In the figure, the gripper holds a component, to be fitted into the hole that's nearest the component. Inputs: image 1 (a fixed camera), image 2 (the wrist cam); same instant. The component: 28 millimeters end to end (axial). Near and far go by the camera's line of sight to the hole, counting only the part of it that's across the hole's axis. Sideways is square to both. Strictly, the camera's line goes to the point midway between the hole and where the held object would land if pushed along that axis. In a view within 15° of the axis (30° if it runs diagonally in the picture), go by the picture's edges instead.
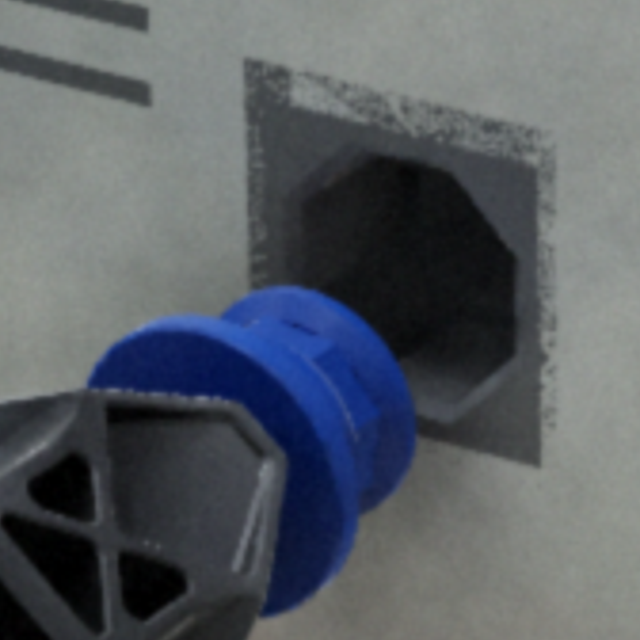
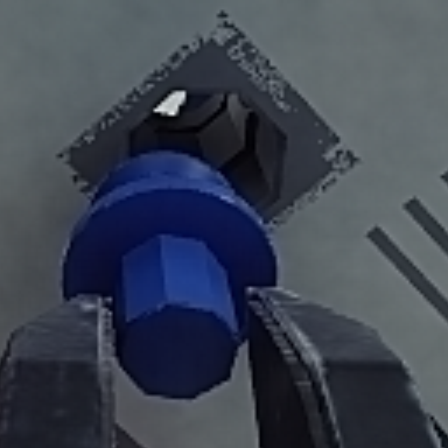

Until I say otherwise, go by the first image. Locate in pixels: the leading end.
[327, 389]
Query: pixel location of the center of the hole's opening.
[402, 280]
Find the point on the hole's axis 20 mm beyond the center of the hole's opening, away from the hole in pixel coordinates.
[246, 379]
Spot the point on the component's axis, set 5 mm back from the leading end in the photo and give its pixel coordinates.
[289, 416]
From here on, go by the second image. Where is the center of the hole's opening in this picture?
[201, 164]
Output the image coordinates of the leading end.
[161, 212]
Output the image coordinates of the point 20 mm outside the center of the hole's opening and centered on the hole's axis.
[222, 238]
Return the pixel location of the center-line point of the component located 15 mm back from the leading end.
[169, 279]
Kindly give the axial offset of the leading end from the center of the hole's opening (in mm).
7.6
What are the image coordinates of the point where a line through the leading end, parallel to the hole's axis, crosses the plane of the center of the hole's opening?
[156, 186]
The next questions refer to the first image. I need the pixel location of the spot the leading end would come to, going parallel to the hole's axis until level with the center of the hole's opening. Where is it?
[385, 352]
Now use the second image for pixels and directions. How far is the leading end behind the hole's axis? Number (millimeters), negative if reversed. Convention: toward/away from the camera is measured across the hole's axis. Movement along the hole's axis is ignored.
1.7
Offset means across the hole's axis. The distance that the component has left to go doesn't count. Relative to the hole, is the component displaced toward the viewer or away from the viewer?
Away from the viewer
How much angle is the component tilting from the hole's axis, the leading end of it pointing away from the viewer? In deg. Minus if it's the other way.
-1
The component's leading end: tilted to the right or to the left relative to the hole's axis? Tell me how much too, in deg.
1° right
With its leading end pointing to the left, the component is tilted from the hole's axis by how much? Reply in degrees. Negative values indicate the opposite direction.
-1
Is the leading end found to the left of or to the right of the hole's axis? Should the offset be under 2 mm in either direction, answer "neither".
left
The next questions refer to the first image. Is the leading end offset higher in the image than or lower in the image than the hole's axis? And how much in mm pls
3.8 mm lower
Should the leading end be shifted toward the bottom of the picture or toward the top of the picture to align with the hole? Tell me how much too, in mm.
3.8 mm up
